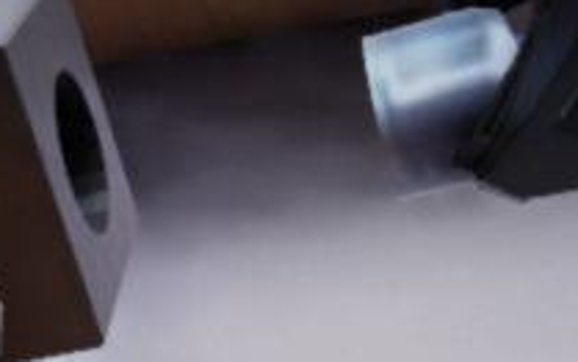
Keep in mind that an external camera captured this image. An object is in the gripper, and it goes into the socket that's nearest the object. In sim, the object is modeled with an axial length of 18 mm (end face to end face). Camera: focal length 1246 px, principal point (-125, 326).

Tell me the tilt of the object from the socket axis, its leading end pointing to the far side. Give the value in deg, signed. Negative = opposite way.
1
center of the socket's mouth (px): (83, 152)
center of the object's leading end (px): (379, 119)
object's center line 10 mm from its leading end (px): (485, 91)
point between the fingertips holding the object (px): (473, 92)
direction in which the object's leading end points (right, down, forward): [-0.88, 0.20, 0.43]
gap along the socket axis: 30.5 mm
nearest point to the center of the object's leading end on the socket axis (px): (369, 75)
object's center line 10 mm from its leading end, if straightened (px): (485, 92)
